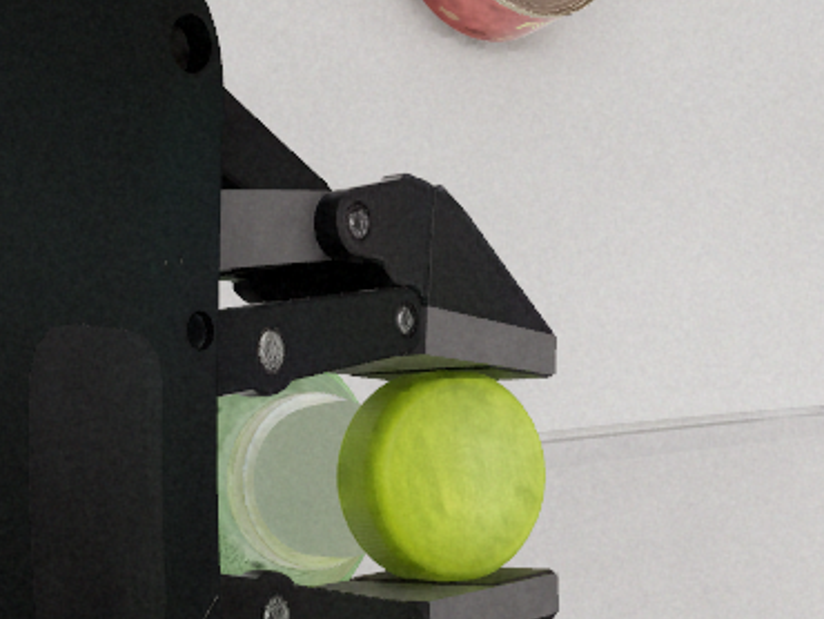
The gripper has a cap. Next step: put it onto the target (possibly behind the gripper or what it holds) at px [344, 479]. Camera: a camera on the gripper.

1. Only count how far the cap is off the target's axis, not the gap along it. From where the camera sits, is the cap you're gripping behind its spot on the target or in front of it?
Behind
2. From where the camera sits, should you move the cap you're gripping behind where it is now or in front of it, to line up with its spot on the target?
In front
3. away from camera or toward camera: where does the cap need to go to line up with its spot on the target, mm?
toward camera, 2 mm
